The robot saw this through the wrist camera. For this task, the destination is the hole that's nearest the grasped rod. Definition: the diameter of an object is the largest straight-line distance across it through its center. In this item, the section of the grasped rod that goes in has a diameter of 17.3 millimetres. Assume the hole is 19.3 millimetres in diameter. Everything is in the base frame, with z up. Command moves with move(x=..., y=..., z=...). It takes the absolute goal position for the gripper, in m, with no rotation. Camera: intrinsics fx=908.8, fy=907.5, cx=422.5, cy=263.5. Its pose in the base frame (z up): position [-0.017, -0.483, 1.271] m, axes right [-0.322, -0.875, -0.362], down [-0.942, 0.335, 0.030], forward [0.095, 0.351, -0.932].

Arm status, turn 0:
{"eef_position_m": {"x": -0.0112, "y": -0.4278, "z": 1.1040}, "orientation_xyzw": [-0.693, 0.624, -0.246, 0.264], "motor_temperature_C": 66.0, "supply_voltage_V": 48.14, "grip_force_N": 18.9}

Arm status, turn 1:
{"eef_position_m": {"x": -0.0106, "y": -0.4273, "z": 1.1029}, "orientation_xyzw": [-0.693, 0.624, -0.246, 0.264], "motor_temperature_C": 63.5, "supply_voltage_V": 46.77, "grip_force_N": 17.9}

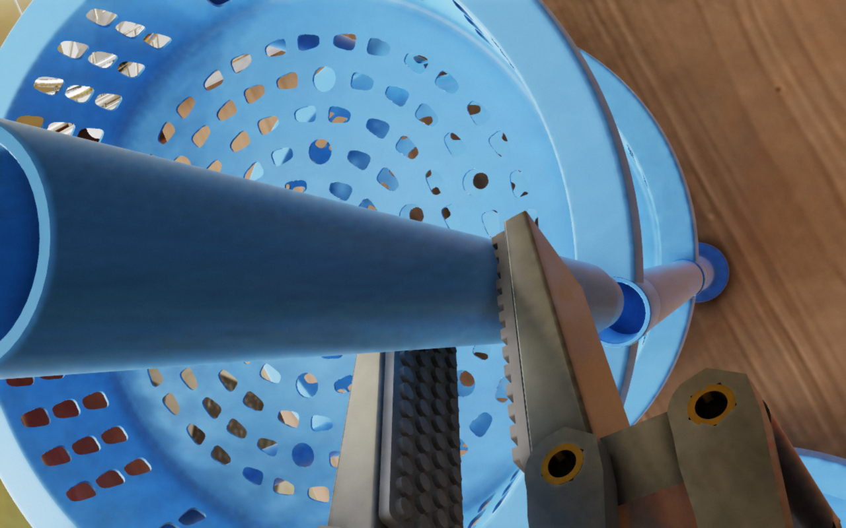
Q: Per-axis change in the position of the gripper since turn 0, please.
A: {"x": 0.0006, "y": 0.0005, "z": -0.0011}

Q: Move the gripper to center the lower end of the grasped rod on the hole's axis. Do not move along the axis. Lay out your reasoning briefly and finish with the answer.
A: Now at {"x": -0.0106, "y": -0.4273, "z": 1.1029}
Move by {"x": -0.0053, "y": -0.0007, "z": 0.0000}
x: -0.0106 - 0.0053 = -0.0159
y: -0.4273 - 0.0007 = -0.4280
z: 1.1029 + 0.0000 = 1.1029
=> move(x=-0.0159, y=-0.4280, z=1.1029)

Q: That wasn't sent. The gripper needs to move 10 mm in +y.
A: move(x=-0.0106, y=-0.4173, z=1.1029)
